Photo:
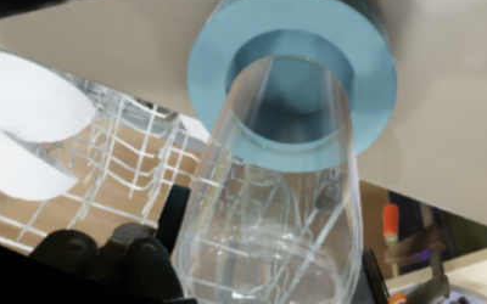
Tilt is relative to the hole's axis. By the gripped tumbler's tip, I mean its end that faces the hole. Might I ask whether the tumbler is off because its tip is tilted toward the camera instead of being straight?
Yes

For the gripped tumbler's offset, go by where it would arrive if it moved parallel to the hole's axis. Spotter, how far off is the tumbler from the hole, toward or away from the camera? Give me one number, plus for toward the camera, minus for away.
-8 mm

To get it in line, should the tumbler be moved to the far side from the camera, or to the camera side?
To the camera side, 8 mm.
